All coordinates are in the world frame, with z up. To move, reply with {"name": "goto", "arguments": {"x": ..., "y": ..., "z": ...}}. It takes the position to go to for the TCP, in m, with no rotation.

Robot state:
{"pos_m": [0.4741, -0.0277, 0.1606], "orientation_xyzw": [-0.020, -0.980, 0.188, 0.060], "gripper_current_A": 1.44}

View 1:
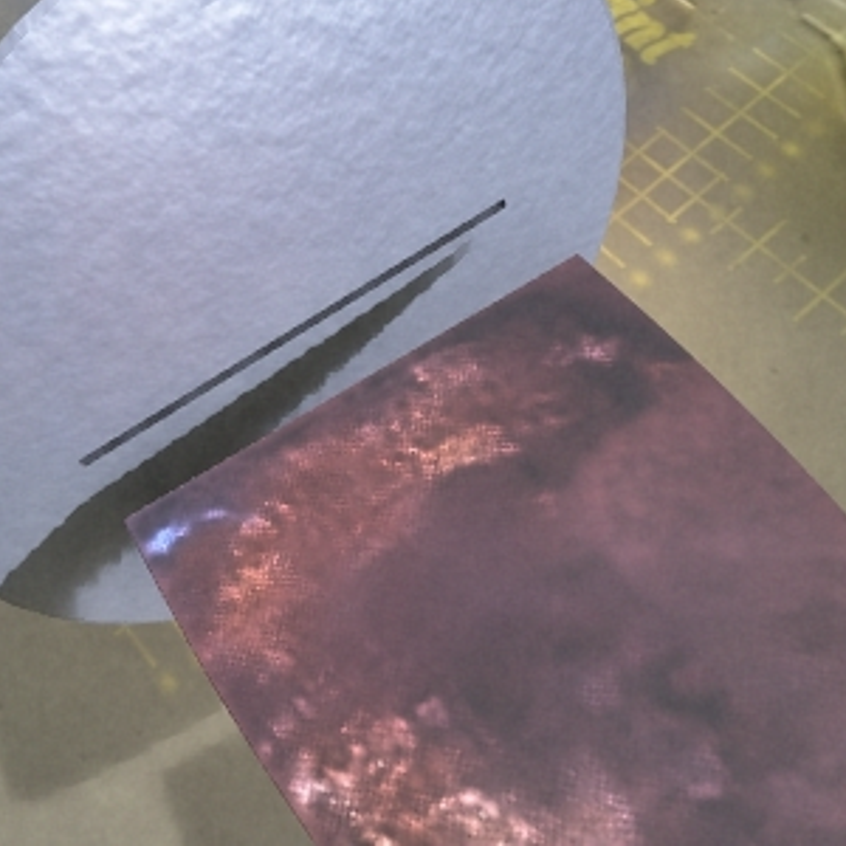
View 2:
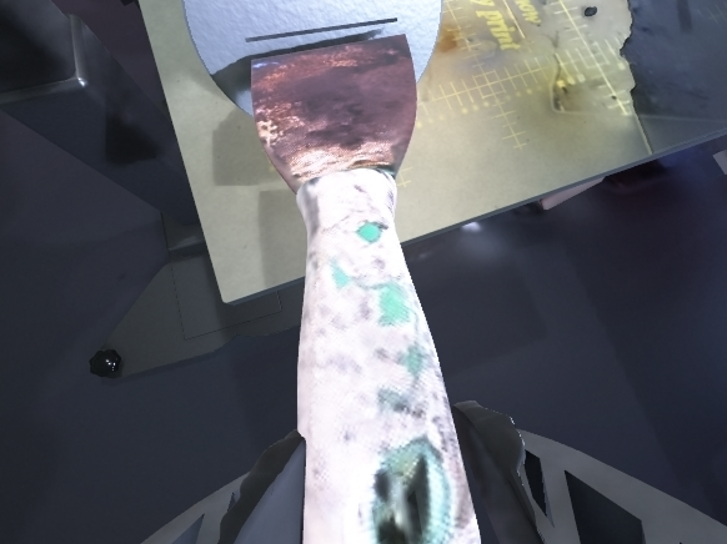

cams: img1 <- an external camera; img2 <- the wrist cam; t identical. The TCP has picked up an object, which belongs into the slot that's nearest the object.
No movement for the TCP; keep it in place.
{"name": "goto", "arguments": {"x": 0.4741, "y": -0.0277, "z": 0.1606}}
